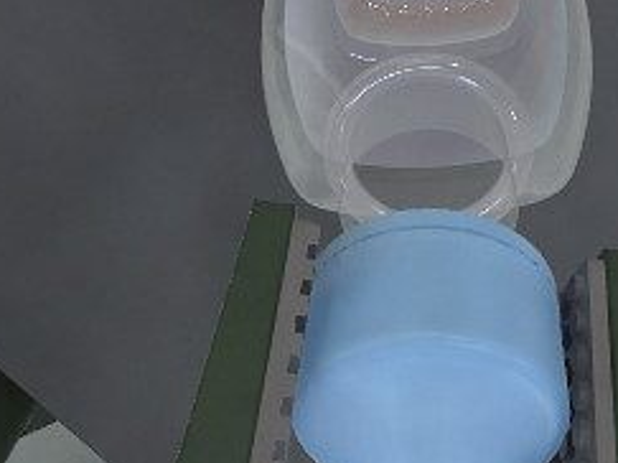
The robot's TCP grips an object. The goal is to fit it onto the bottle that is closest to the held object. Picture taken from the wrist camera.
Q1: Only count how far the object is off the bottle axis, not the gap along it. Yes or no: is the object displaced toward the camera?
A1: No
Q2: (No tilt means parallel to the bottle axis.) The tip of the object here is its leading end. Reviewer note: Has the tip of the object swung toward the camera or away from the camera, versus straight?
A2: The tip has swung 12° toward the camera.
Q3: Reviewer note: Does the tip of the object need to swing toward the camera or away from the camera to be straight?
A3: The tip needs to swing 12° away from the camera.
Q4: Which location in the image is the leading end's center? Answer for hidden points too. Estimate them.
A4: (431, 297)
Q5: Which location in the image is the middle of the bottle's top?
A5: (427, 154)
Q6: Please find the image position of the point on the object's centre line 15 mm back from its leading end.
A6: (429, 400)
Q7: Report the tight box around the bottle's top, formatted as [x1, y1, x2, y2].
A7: [321, 54, 535, 244]
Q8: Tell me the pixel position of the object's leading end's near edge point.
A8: (429, 206)
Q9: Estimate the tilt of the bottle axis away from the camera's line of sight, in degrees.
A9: 27 degrees
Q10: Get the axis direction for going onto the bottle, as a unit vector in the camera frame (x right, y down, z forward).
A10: [0.01, -0.41, 0.91]
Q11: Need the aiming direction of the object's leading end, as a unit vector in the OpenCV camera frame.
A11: [0.03, -0.60, 0.80]
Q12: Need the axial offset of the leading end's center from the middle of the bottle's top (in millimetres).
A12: 30.3 mm
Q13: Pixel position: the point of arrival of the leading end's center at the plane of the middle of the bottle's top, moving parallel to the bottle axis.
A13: (429, 182)
